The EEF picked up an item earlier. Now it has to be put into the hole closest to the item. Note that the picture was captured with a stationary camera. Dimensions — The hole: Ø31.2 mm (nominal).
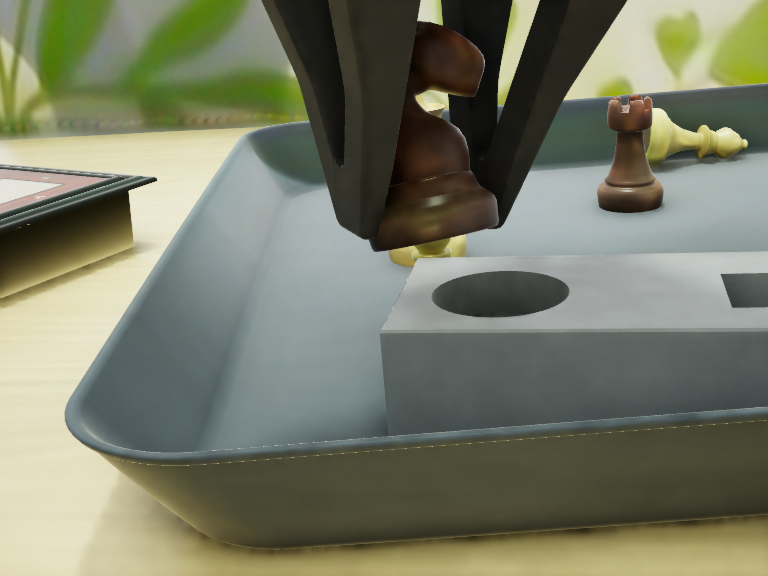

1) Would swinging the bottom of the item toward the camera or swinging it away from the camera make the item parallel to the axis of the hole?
Away

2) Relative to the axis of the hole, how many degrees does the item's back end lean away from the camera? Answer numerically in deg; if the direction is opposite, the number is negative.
14

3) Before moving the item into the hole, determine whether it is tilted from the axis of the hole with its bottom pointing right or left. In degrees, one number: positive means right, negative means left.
9

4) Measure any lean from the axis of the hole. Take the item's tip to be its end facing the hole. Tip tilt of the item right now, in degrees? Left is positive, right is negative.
-9°

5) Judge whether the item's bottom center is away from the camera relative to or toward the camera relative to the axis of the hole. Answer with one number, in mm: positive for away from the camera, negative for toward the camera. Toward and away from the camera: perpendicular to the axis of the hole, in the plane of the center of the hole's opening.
-8.5

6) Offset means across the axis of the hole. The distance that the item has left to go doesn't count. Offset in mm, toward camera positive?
8.5 mm
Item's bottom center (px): [435, 238]
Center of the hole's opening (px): [499, 292]
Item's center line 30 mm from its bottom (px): [406, 101]
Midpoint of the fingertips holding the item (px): [420, 228]
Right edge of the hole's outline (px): [569, 288]
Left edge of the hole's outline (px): [431, 296]
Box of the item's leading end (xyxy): [372, 224, 499, 252]
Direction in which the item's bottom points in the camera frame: [0.21, 0.97, 0.08]
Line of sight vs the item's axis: 88°
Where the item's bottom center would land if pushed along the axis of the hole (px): [440, 308]
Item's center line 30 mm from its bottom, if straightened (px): [426, 99]
